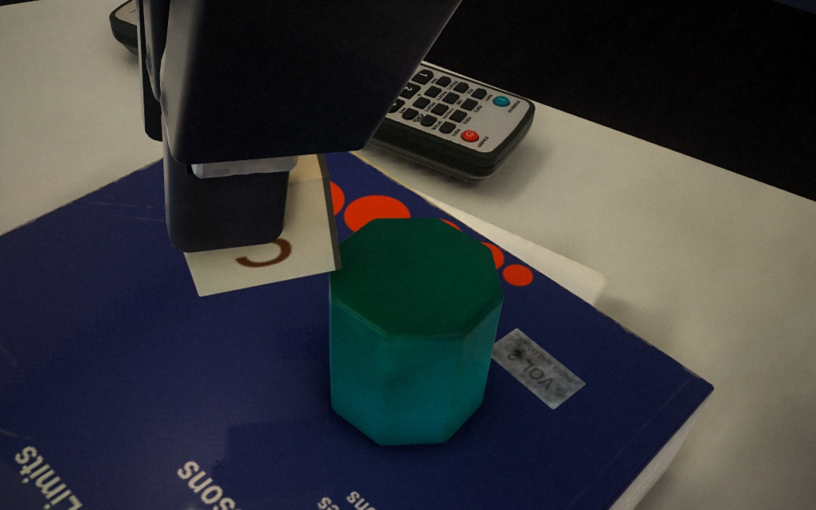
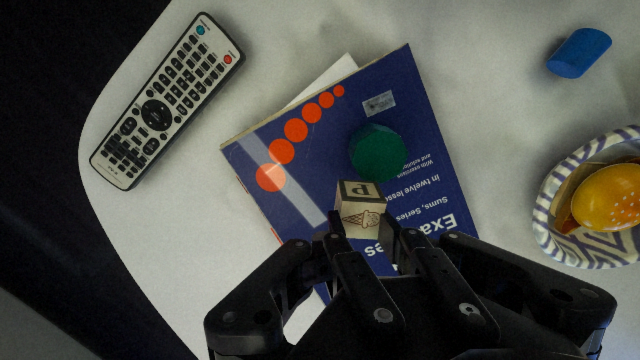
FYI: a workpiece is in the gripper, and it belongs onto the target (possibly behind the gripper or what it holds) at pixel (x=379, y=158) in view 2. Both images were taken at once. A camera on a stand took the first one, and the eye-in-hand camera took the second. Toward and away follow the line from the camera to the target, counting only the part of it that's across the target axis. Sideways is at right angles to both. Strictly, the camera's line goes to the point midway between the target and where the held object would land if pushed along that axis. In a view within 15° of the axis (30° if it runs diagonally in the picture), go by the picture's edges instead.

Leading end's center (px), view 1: (263, 236)
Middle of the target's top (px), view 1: (414, 271)
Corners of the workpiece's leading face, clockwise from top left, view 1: (190, 204), (320, 180), (342, 270), (198, 298)
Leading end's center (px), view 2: (354, 197)
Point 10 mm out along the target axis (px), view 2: (382, 162)
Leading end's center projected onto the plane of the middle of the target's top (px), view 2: (354, 196)
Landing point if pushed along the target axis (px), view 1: (264, 245)
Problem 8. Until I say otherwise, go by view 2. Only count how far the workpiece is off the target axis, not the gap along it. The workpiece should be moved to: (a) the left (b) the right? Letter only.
b
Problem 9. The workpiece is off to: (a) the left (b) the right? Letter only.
a
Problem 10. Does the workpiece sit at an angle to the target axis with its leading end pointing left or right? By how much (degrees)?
1 deg left
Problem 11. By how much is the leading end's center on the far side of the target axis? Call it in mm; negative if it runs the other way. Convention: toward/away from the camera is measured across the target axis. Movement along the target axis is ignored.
+21.8
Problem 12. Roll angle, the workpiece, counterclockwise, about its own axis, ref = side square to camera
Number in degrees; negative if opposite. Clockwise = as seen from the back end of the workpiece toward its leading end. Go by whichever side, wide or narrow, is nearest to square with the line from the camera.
-22
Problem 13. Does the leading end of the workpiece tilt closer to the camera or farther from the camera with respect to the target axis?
Closer
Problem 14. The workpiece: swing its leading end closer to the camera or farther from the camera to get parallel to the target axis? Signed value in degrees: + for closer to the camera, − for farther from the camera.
-8
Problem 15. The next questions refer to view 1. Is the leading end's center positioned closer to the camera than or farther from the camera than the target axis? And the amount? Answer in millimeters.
8.5 mm farther
